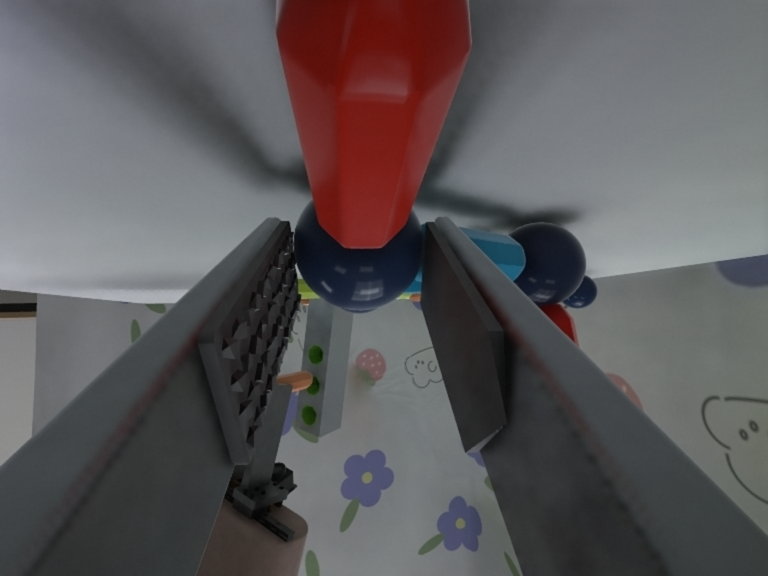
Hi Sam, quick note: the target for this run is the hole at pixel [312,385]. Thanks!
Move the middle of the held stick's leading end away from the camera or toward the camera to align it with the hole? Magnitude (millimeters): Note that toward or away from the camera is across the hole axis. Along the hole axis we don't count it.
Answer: away, 11.3 mm
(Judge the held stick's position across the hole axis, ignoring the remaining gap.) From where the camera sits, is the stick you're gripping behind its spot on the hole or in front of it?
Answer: In front
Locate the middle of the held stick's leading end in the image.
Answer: (309,378)
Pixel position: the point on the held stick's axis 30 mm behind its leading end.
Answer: (287,383)
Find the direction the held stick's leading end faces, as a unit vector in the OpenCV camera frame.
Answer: [0.52, 0.06, 0.85]
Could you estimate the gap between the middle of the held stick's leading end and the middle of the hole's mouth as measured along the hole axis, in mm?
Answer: 13.9 mm
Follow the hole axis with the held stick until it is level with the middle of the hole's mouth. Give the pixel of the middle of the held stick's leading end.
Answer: (318,376)
